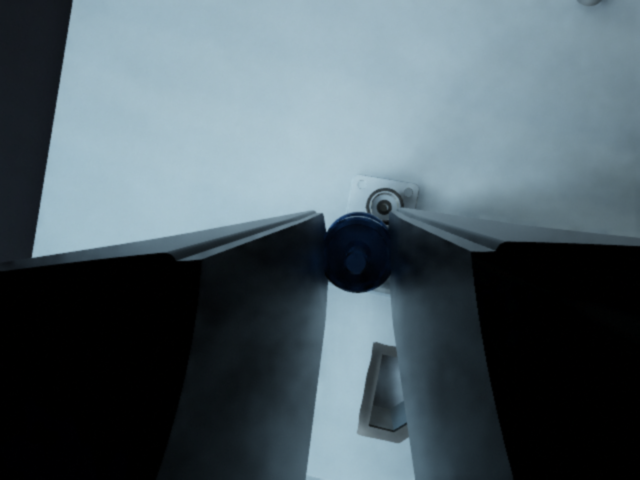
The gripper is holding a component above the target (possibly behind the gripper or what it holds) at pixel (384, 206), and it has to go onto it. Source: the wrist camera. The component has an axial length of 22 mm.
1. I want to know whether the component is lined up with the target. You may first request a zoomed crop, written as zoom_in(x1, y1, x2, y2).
zoom_in(240, 170, 410, 340)
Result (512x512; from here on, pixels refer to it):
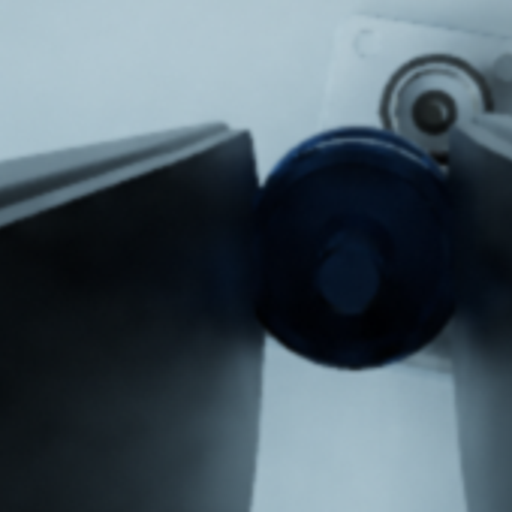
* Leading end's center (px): x=356, y=226
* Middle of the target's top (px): x=436, y=109
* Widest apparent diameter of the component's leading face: 203 px
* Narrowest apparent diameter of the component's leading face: 199 px
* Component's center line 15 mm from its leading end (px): x=351, y=259
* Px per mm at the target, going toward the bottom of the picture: 13.5
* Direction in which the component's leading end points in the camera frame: [0.13, -0.10, 0.99]
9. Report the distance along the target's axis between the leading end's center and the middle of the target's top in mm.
Unclear when looking along the axis: about 2 to 13 mm. A look from the side would settle it.
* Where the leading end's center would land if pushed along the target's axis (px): x=356, y=223
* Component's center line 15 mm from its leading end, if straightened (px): x=356, y=233
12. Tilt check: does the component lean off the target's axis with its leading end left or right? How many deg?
1 degree right
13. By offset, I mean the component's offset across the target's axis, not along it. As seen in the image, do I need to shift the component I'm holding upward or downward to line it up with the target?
upward
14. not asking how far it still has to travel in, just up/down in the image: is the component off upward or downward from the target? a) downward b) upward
a
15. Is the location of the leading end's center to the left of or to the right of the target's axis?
Left
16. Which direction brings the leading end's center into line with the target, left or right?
Right
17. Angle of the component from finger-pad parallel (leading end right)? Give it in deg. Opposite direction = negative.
0
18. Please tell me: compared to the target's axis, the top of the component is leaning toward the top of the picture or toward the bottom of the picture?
Down
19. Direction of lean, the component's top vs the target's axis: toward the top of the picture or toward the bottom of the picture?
Down
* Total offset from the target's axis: 10.3 mm
